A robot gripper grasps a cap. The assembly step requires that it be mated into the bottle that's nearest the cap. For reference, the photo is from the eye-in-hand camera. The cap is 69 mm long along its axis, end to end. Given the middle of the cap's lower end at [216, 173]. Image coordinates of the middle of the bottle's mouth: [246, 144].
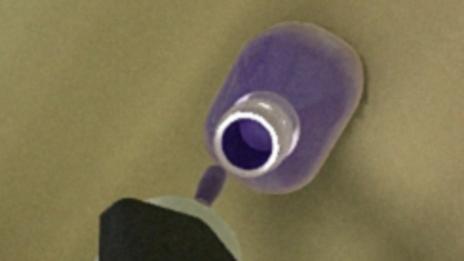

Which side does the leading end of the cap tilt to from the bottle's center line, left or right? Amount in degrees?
left, 5°
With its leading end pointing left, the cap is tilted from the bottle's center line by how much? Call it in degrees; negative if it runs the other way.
5
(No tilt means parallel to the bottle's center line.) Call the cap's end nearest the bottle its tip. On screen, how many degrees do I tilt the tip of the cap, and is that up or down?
6°, down
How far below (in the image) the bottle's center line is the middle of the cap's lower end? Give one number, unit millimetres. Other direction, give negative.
1
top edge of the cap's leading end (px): [216, 161]
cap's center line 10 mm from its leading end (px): [203, 199]
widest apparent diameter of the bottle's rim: 53 px
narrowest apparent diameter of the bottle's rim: 49 px
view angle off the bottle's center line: 20°
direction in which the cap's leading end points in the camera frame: [0.11, -0.31, 0.94]
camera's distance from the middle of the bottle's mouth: 15.2 cm
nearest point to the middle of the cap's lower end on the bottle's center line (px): [224, 166]
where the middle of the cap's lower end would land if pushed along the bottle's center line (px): [239, 150]
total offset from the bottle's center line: 2 mm
